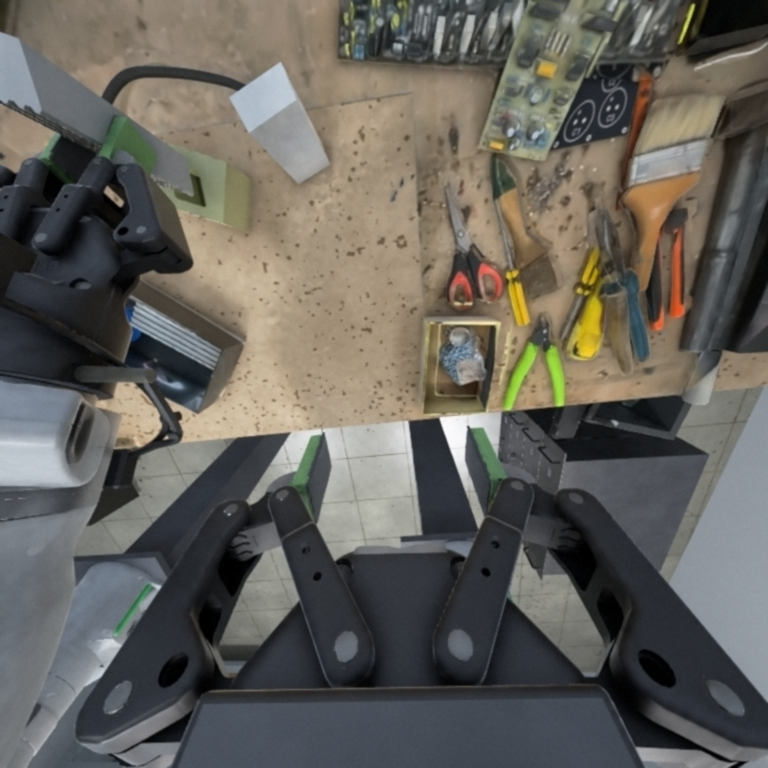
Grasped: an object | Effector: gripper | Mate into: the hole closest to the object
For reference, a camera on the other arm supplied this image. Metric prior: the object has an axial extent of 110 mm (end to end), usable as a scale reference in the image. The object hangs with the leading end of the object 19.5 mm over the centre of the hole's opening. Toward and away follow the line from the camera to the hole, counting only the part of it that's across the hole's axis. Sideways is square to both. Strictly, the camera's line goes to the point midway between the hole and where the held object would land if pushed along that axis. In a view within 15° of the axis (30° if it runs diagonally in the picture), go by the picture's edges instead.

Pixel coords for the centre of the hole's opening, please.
[186, 184]
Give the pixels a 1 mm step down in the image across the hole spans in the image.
1.2
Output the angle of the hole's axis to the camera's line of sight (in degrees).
35 deg
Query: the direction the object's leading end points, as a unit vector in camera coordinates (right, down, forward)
[0.01, -0.30, 0.96]
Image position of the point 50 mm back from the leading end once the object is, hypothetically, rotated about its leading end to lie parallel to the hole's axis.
[119, 146]
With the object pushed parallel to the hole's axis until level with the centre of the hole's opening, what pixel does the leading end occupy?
[189, 180]
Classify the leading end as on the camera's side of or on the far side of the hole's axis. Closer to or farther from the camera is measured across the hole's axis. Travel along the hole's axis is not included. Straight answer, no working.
camera's side
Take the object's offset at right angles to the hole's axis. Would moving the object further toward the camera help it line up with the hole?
No
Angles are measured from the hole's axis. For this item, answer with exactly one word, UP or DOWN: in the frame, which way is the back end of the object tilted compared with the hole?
UP
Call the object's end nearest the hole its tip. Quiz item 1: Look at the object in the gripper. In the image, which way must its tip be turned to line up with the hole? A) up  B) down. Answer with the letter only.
A
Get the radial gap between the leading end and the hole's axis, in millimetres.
4.9 mm
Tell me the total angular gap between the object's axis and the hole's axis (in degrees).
4 deg
